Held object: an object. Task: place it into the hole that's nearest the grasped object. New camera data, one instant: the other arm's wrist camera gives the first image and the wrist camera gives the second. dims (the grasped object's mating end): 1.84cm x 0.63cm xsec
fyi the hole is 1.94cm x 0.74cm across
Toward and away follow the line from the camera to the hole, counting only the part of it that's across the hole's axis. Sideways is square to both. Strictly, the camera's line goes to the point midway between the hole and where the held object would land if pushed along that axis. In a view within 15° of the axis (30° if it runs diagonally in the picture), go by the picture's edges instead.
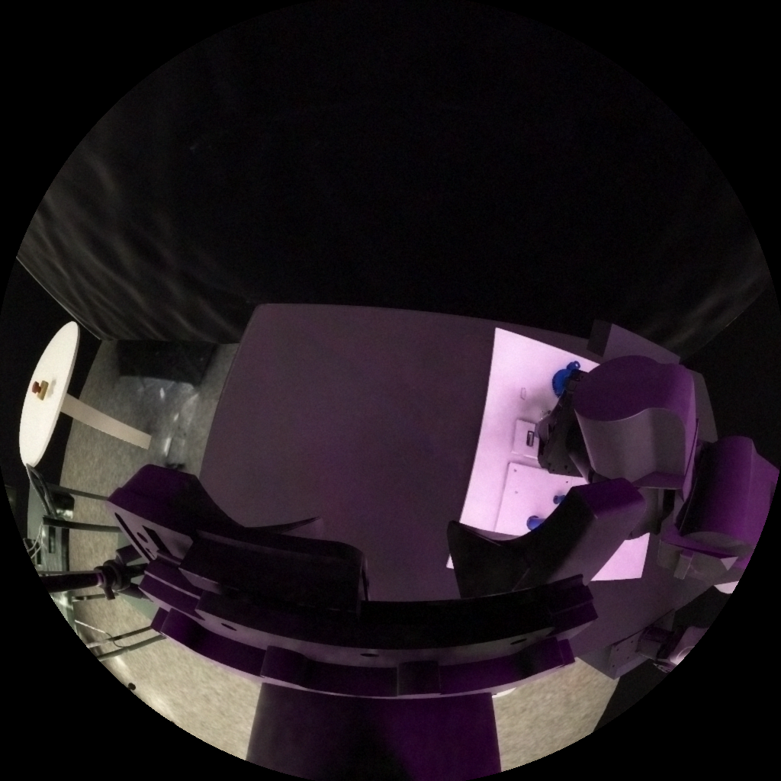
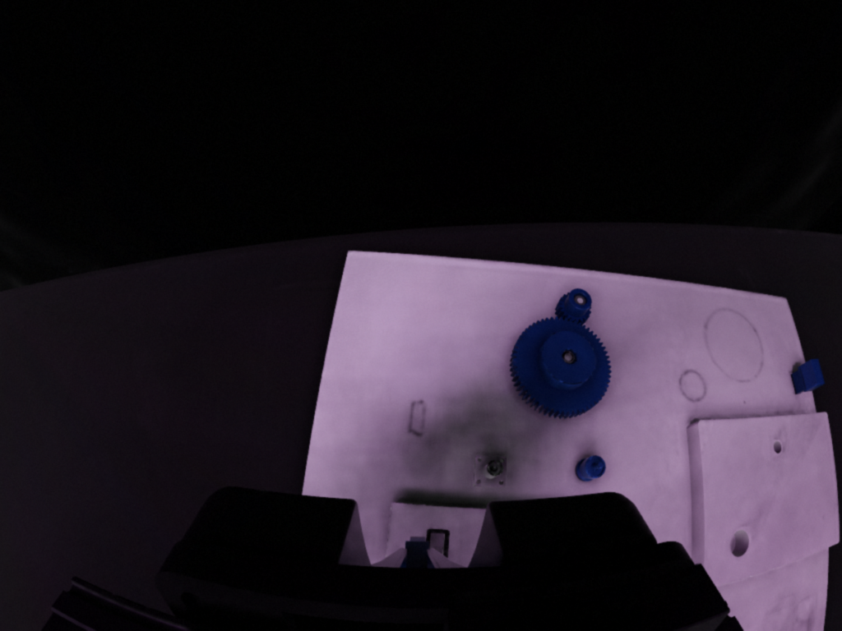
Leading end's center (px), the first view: [536, 430]
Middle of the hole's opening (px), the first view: [530, 438]
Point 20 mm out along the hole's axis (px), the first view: [536, 435]
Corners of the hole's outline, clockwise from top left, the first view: [528, 431], [533, 432], [531, 445], [527, 444]
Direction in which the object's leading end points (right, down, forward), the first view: [0.06, 0.18, 0.98]
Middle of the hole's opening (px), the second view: [436, 551]
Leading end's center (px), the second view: [417, 556]
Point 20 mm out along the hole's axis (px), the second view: [437, 554]
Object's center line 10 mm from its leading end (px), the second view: [417, 564]
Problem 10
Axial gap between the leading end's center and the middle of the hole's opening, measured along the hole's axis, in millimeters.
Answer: Can't tell exactly at this size: roughly 4 to 46 mm. A closer look would help.
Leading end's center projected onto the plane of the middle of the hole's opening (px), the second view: [418, 549]
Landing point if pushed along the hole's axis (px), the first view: [524, 437]
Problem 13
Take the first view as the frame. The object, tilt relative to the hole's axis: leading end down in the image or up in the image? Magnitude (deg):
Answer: Hard to tell from this view: somewhere between 32 deg up and 4 deg down. I'd look again from closer, or from another side.
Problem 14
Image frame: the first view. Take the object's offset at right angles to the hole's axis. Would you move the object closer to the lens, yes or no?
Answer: No
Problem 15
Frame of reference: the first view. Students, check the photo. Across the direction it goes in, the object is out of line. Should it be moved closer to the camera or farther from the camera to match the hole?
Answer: Farther
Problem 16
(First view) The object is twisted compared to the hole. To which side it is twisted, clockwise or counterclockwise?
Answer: Counterclockwise
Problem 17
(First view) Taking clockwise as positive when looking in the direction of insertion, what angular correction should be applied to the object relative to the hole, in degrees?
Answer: 4°
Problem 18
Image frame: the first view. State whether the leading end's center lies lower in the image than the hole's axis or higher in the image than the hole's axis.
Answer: Higher
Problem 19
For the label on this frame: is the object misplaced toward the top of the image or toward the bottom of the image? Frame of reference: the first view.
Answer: Top
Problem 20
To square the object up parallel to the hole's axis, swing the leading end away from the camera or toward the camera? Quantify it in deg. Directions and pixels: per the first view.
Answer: Hard to tell from this view: probably between 33 deg toward and 4 deg away. A closer look or another angle would help.
